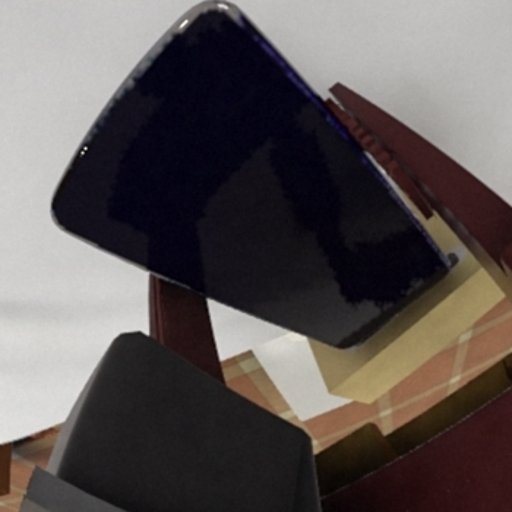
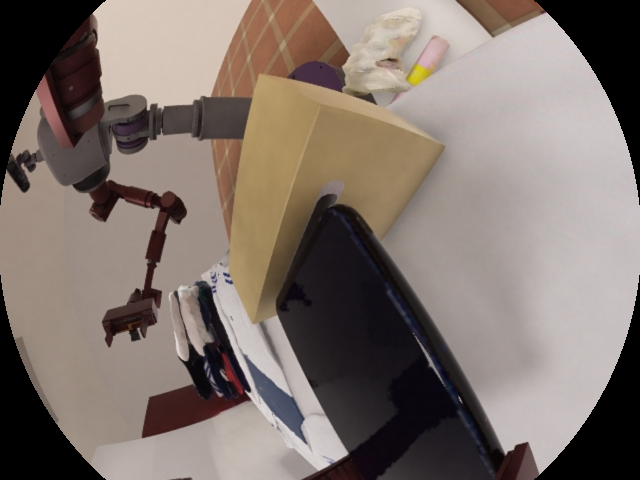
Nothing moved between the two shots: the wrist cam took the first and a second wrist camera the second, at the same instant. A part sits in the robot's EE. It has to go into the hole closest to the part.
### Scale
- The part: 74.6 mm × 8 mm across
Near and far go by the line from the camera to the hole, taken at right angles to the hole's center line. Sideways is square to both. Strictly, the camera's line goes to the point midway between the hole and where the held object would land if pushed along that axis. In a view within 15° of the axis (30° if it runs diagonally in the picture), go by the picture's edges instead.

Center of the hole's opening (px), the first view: (403, 300)
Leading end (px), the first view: (396, 309)
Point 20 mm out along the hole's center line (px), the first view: (384, 286)
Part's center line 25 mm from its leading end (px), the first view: (374, 293)
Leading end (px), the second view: (299, 262)
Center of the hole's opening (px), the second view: (299, 262)
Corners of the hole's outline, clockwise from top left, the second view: (320, 194), (340, 192), (288, 299), (275, 304)
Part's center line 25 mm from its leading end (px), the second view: (326, 316)
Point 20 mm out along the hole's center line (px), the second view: (323, 299)
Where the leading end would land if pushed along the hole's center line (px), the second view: (295, 257)
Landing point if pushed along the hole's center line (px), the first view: (399, 311)

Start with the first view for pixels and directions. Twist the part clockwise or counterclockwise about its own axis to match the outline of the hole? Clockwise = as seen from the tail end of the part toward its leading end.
Counterclockwise

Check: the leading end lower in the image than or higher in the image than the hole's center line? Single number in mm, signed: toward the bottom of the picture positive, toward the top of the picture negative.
6

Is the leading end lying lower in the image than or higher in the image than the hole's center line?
Lower

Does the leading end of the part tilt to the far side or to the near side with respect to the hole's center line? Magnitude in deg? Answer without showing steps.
6 degrees to the far side

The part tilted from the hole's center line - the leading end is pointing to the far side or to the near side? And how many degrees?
6 degrees to the far side
